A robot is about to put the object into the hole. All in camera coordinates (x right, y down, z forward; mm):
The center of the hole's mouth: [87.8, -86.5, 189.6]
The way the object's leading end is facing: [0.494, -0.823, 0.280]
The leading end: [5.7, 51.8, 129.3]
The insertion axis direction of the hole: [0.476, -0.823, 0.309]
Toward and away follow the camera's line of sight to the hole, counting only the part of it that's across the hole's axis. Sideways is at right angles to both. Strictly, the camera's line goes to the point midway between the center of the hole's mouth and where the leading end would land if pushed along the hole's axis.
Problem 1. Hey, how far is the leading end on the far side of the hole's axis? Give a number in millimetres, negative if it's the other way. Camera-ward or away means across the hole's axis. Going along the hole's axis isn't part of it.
-7.8

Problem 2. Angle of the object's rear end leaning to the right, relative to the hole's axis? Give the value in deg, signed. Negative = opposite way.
-1.3

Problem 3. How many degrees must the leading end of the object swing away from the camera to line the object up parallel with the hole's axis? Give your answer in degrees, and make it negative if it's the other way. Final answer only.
1.5
